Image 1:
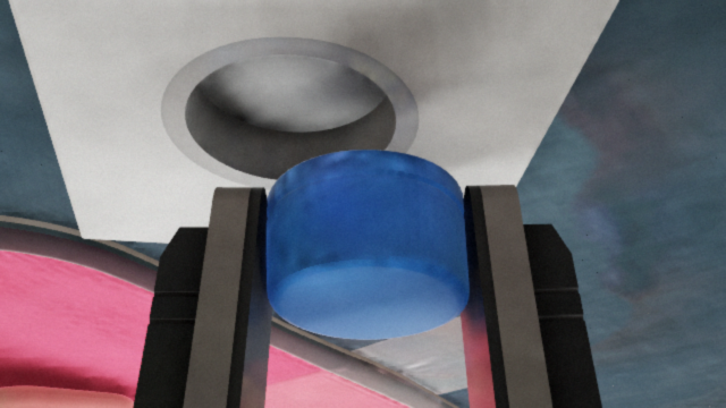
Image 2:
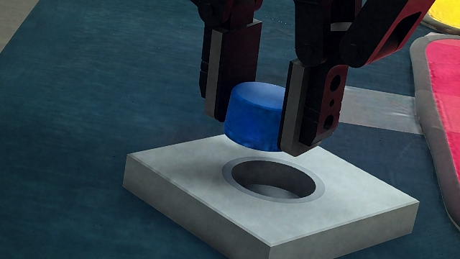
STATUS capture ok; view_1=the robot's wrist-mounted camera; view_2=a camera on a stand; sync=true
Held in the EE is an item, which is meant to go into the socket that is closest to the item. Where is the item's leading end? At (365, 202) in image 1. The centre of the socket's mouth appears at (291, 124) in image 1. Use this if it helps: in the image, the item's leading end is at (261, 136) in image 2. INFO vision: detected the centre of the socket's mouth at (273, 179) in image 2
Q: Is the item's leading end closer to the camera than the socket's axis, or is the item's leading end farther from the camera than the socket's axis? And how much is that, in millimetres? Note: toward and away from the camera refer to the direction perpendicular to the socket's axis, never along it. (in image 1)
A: farther, 2.7 mm

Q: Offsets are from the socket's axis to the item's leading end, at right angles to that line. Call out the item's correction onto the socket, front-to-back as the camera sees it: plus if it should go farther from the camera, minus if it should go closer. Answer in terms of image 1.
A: -2.7 mm

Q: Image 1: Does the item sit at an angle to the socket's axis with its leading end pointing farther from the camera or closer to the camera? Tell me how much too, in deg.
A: closer, 1°
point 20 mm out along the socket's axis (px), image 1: (287, 236)
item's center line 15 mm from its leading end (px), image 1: (366, 292)
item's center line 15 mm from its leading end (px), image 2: (268, 100)
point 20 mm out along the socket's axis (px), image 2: (283, 131)
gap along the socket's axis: 12.4 mm
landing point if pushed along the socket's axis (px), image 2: (255, 165)
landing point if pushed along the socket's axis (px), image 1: (364, 135)
